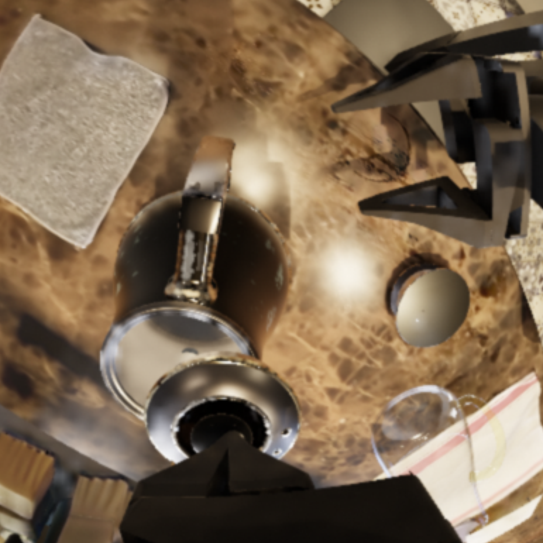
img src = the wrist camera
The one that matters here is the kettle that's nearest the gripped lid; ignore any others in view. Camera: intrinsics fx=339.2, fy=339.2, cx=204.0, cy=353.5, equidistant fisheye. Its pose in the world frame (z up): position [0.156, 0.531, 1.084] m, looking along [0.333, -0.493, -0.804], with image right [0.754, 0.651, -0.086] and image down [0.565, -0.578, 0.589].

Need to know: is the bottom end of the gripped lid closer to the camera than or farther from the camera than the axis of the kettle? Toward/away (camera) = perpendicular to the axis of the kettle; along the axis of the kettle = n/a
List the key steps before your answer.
Leading end at [223, 407], kettle at [178, 379]
Gap along the axis ≈ 12.9 mm
Pushed straight in, it lands at [224, 391]
Its miss has a component of 5.6 px farther from the camera
Scale that way ≈ 1.34 px/mm
Offset = 5.6 / 1.34 = 4.2 mm
So: farther

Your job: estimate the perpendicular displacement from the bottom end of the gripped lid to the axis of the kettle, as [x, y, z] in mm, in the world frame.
[-23.9, -11.4, 0.0]

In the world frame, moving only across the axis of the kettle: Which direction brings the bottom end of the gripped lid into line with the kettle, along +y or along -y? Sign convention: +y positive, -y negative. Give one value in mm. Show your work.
Move right ≈ -26.1 mm, along [0.82, 0.57, 0.00]
Move farther from the camera ≈ -4.2 mm, along [0.57, -0.82, 0.00]
y: -26.1 × 0.57 + -4.2 × -0.82 = -11.4 mm
So: -11.4

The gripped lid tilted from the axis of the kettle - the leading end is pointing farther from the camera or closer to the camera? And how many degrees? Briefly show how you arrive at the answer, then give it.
Leading end at [223, 407]
20 mm back along its center line: [221, 433]
If it were straight, that would be at [221, 436]
The difference has a component of 2.7 px closer to the camera
At about 1.33 px/mm, that's 2.7 / 1.33 = 2.0 mm
Its tail end leans asin(2.0 / 20) = 6° that way, so its leading end points farther from the camera
So: farther, 6°

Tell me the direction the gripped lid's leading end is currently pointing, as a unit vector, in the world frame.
[0.06, -0.09, -0.99]

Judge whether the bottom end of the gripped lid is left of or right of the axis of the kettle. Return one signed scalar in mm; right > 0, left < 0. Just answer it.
26.1

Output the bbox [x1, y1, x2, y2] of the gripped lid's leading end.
[158, 350, 288, 452]

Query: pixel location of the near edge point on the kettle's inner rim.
[184, 312]

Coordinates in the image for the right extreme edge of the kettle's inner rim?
[253, 389]

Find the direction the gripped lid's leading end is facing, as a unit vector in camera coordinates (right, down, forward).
[0.07, -0.50, 0.86]

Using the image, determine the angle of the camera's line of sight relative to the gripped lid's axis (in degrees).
39°
